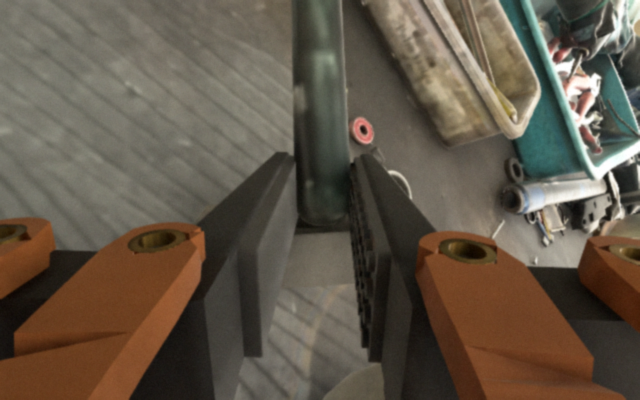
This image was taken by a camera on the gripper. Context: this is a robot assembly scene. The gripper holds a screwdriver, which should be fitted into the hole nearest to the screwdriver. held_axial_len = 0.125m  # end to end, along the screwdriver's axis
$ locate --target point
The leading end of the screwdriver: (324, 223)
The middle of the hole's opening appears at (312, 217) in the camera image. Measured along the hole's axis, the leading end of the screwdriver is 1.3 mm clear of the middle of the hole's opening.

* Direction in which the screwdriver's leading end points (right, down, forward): [0.06, 0.92, 0.38]
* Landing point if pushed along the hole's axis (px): (324, 227)
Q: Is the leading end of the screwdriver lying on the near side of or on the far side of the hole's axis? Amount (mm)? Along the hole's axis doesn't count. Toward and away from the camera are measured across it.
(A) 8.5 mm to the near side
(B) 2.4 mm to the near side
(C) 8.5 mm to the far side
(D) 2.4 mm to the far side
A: A
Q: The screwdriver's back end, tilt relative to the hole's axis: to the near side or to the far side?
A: Near side
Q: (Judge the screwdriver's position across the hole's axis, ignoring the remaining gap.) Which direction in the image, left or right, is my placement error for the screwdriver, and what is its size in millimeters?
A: Right, 4.0 mm
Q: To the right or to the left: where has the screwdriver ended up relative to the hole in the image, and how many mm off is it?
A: To the right, 4.0 mm
